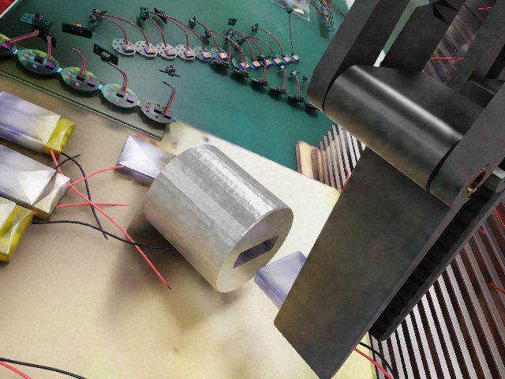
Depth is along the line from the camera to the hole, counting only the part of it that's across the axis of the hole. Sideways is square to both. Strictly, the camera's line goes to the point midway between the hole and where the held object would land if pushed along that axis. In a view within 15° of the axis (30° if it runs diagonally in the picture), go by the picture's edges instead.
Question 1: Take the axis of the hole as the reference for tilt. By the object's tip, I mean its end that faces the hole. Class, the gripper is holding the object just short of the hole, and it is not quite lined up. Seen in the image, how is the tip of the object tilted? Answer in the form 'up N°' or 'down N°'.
up 4°
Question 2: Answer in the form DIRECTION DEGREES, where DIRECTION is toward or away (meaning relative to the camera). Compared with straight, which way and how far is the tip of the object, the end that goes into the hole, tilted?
away 6
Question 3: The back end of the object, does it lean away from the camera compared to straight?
No
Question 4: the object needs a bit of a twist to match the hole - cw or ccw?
cw
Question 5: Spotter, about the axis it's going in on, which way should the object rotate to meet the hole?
Clockwise
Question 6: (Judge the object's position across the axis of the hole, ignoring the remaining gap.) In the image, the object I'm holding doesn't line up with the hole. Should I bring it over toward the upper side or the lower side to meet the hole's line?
lower
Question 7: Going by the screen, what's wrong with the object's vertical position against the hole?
It's high
